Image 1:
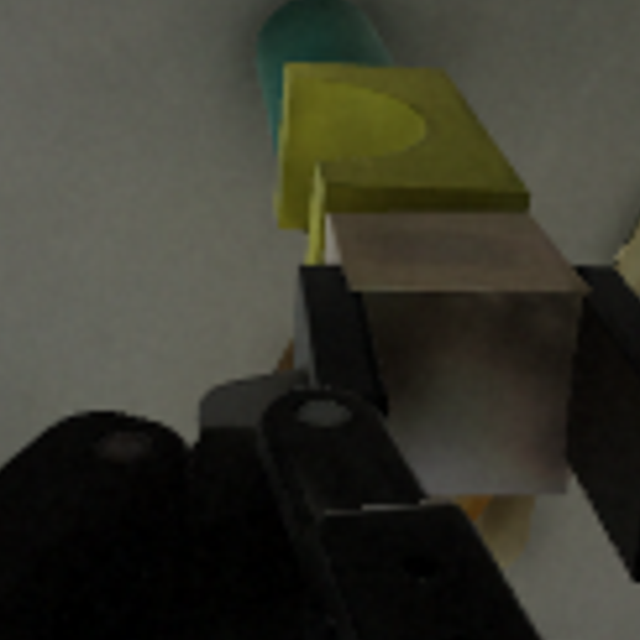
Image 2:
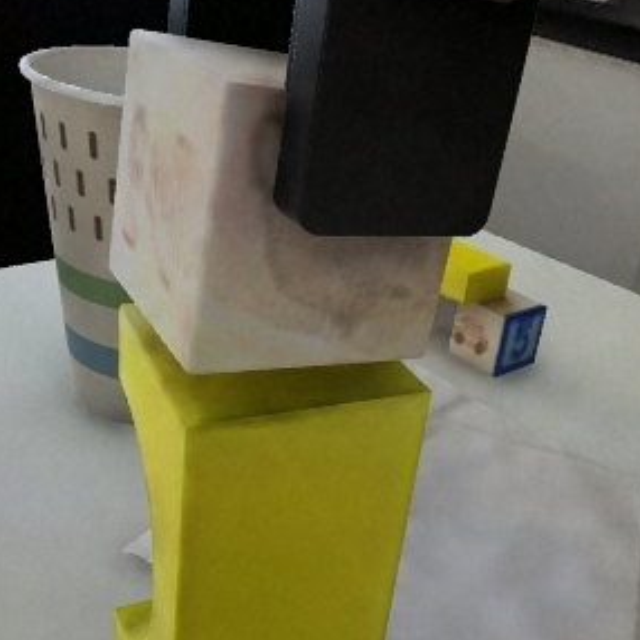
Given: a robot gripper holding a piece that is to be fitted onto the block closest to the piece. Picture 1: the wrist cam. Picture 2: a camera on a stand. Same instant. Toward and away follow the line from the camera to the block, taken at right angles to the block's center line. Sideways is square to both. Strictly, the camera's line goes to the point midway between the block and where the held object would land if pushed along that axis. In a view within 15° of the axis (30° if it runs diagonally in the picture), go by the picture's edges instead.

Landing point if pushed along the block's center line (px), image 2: (259, 348)
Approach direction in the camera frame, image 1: [-0.03, -0.40, 0.91]
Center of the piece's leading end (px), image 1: (422, 305)
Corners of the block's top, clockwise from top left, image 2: (116, 304), (331, 289), (436, 391), (185, 427)
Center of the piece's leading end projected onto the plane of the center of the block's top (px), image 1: (416, 291)
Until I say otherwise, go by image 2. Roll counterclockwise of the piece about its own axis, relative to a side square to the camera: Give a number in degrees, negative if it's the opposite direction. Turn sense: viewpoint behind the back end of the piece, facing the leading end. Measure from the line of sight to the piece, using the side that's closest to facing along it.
27
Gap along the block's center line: 4.6 mm
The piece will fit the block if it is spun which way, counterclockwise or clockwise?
clockwise
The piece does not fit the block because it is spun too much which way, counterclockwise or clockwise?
counterclockwise
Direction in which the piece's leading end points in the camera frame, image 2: [-0.21, 0.91, 0.36]
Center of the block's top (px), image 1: (415, 281)
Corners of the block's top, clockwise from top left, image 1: (322, 182), (532, 190), (502, 373), (305, 367)
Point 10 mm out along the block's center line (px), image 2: (278, 270)
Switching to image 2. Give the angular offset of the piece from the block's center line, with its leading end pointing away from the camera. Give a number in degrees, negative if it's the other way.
-3
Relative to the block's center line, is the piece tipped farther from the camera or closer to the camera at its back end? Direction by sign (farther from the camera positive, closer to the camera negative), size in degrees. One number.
3
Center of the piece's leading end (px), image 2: (262, 314)
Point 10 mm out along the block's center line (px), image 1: (428, 313)
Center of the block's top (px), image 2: (271, 346)
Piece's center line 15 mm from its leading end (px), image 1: (442, 350)
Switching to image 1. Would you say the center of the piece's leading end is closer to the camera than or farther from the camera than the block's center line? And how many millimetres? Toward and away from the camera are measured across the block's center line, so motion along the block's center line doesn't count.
1.5 mm farther
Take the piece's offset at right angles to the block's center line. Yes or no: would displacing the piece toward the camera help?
Yes
